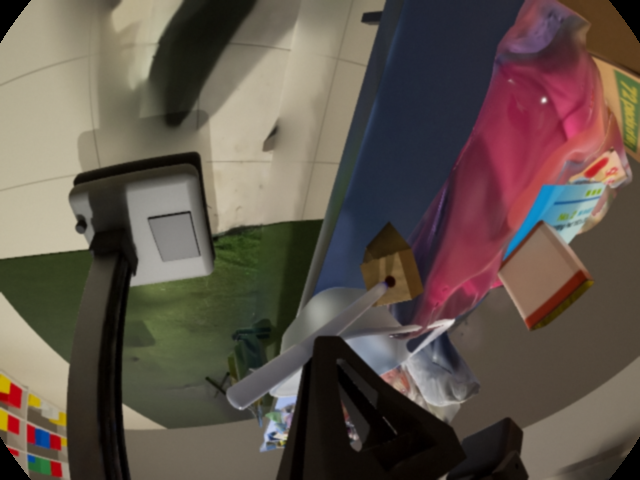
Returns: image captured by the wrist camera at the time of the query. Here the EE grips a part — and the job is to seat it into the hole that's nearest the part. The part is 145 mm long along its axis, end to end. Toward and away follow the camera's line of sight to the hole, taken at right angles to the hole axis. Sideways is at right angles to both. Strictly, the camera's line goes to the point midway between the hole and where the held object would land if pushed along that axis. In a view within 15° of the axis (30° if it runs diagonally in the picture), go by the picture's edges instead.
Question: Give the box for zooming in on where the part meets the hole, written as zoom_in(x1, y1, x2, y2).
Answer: zoom_in(310, 230, 410, 330)
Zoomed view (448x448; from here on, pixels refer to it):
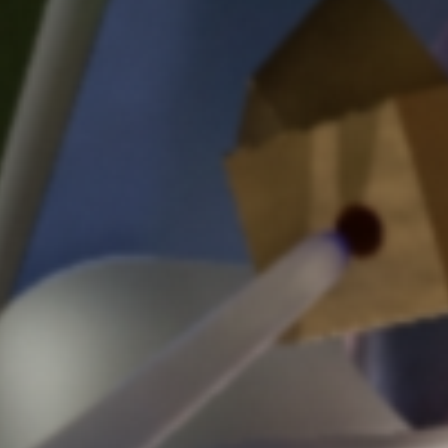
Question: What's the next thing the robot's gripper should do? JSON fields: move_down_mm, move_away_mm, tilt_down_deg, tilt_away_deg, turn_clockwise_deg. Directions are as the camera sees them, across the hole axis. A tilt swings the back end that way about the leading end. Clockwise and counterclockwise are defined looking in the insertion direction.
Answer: {"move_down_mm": -1.1, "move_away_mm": -4.8, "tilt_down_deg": -9, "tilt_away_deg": 5, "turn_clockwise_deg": 0}
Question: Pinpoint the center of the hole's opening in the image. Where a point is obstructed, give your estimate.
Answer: (359, 231)
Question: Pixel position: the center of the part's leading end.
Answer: (333, 248)
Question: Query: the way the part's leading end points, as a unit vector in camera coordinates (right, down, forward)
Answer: [0.58, -0.18, 0.79]
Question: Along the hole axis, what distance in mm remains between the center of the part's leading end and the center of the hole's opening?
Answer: 2 mm
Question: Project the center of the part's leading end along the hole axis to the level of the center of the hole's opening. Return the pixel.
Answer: (339, 245)
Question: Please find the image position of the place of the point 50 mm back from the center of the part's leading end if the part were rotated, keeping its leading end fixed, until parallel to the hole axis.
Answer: (155, 320)
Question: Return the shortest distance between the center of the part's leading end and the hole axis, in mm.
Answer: 5 mm
